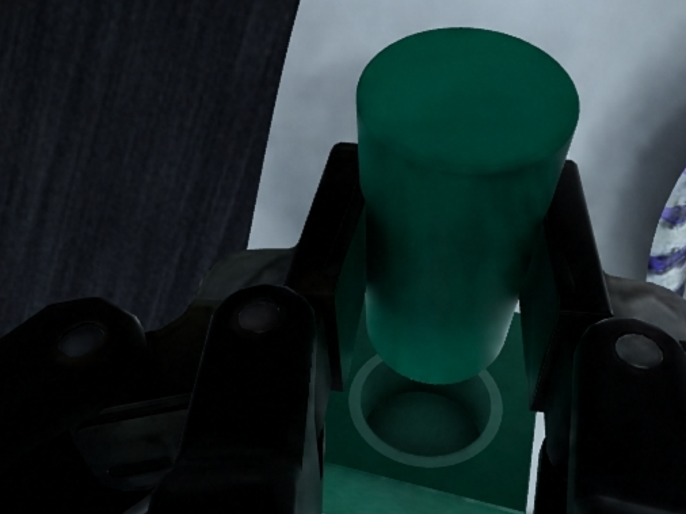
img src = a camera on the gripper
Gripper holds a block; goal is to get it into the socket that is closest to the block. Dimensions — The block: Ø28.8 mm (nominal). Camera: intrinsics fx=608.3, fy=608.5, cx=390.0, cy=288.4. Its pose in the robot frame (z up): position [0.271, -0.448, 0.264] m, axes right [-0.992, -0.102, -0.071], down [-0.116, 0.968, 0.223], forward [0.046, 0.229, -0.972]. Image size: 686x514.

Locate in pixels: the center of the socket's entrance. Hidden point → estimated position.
[425, 399]
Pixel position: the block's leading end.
[436, 321]
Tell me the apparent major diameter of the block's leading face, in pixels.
140
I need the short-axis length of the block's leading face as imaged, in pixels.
119
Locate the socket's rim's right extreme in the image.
[491, 407]
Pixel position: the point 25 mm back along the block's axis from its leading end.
[446, 247]
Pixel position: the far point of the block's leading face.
[442, 266]
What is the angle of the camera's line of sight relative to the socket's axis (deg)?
38
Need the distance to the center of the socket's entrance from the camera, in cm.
15.2 cm
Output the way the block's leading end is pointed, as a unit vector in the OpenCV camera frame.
[-0.01, 0.56, 0.83]
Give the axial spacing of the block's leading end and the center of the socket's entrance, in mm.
31
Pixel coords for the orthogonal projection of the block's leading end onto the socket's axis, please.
[435, 310]
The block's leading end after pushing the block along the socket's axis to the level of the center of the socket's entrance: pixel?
[425, 410]
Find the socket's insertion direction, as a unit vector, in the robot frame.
[-0.02, 0.87, -0.49]
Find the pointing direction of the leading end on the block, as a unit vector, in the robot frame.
[-0.02, 0.73, -0.68]
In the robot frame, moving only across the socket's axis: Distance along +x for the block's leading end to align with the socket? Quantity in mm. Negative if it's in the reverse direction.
0
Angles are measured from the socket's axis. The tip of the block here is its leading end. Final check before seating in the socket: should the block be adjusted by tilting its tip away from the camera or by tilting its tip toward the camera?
It should be adjusted by tilting its tip 14° toward the camera.
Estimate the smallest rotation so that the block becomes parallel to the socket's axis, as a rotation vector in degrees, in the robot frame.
[14, 0, 0]
